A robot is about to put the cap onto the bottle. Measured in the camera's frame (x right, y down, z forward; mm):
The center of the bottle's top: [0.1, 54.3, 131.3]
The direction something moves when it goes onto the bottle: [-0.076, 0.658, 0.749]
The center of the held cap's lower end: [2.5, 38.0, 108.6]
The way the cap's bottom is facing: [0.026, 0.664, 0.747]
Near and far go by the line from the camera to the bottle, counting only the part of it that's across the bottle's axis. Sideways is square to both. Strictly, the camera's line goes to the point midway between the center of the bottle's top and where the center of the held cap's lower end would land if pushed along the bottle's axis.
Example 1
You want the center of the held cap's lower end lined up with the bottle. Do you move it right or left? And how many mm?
left, 0.9 mm
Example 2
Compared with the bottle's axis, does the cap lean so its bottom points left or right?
right
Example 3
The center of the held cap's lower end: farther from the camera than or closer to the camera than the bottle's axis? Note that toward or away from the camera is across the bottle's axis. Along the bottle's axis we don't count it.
closer
